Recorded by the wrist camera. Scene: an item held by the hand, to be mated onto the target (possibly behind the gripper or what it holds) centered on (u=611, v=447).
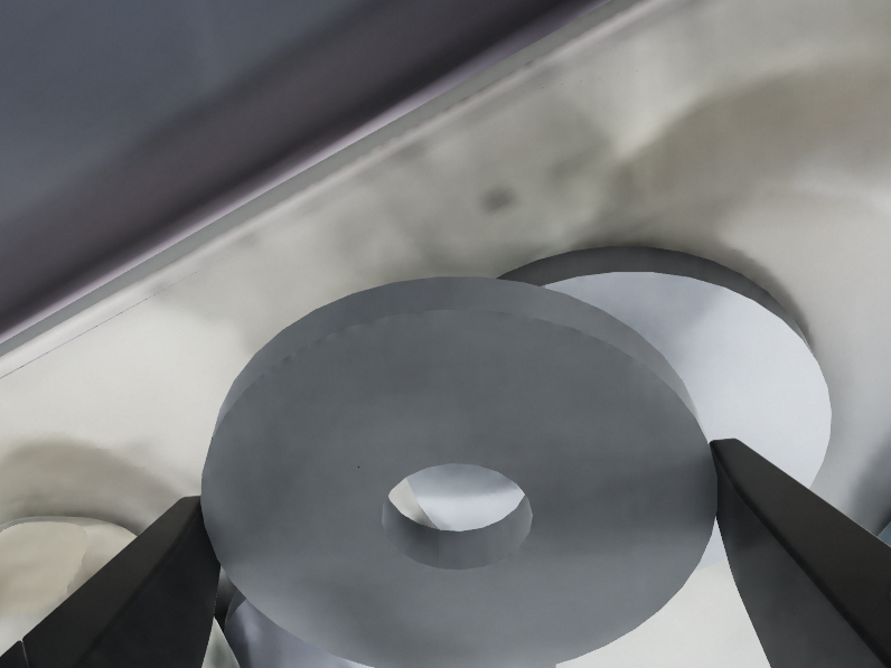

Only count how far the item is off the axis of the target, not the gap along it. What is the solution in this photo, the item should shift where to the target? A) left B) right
B
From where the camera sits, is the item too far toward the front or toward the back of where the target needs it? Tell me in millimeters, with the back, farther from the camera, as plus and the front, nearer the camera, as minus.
-16 mm
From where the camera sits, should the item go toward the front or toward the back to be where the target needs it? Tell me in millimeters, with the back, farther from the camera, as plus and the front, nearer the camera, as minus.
+16 mm
